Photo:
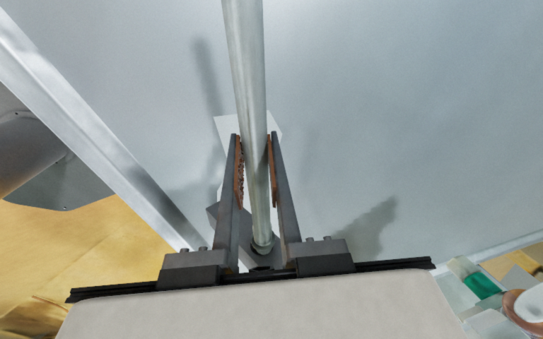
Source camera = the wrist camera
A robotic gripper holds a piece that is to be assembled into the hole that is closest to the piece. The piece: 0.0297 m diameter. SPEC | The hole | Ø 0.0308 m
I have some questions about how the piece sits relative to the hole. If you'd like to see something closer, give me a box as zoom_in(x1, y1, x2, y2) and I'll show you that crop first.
zoom_in(190, 160, 300, 270)
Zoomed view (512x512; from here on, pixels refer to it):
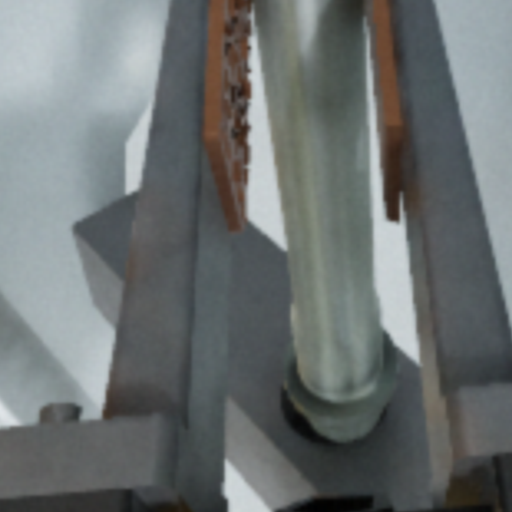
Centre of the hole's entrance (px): [335, 394]
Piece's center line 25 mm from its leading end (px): [340, 358]
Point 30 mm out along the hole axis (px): [329, 323]
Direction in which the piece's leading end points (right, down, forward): [0.02, 0.75, 0.66]
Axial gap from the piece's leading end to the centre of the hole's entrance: 1.8 mm
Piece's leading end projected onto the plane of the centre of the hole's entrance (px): [344, 409]
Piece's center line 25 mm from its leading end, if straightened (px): [340, 346]
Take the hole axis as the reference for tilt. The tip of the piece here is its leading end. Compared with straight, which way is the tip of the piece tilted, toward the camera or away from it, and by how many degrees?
Away from the camera, 8°
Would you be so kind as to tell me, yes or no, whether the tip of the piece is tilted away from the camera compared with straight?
Yes
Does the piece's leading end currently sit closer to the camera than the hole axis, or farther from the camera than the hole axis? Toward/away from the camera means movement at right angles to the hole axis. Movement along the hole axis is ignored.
Closer
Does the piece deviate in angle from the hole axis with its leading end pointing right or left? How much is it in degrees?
1 degree right
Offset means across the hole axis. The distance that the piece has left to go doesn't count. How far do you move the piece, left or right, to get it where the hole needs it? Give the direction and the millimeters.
2.3 mm left
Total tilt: 8 degrees
